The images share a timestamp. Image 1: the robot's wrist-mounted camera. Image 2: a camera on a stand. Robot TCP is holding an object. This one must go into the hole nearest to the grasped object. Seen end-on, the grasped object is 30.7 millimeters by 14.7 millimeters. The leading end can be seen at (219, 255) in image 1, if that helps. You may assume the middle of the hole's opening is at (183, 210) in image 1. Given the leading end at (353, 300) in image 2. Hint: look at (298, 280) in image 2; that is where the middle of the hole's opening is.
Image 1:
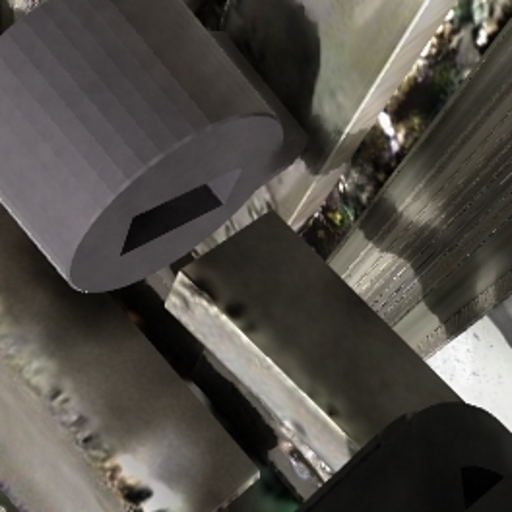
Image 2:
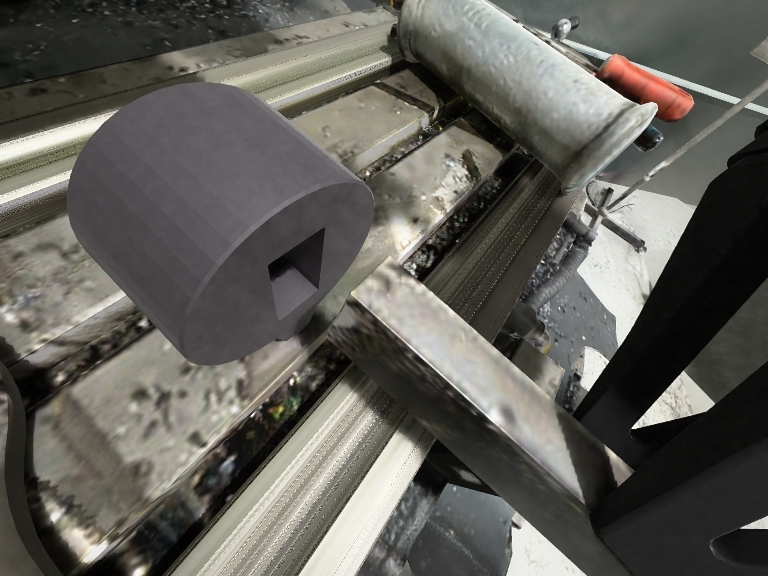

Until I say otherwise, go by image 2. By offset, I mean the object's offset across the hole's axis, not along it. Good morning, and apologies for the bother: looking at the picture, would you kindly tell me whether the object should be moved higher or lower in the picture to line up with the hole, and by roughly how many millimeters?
Lower, by 6 mm
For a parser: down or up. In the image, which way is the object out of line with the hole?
up
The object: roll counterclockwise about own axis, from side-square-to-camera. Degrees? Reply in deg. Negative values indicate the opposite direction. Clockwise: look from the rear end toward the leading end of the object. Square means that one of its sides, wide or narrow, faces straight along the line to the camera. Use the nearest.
-27
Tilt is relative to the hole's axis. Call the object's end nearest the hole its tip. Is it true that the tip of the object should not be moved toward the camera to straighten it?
Yes
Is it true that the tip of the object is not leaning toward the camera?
No
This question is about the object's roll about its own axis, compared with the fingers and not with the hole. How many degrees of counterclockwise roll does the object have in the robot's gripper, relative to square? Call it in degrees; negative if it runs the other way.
36
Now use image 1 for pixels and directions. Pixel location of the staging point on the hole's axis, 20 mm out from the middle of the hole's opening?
(237, 276)
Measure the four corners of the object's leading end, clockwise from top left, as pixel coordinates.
(178, 269), (272, 207), (252, 243), (162, 305)
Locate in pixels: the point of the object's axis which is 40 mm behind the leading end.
(344, 379)
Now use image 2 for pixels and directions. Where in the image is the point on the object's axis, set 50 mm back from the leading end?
(500, 432)
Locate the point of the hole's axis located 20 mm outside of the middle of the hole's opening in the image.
(352, 330)
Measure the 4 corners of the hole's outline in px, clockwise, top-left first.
(267, 265), (325, 226), (318, 289), (278, 322)
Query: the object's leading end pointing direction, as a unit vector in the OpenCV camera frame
[-0.75, -0.67, 0.05]
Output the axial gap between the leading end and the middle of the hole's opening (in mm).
15 mm
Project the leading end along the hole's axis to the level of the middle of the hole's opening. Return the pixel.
(313, 263)
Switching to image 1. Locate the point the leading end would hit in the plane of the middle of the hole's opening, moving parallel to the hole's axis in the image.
(176, 203)
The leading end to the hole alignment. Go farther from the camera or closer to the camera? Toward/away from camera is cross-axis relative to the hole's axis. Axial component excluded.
farther
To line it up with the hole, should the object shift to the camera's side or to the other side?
the other side
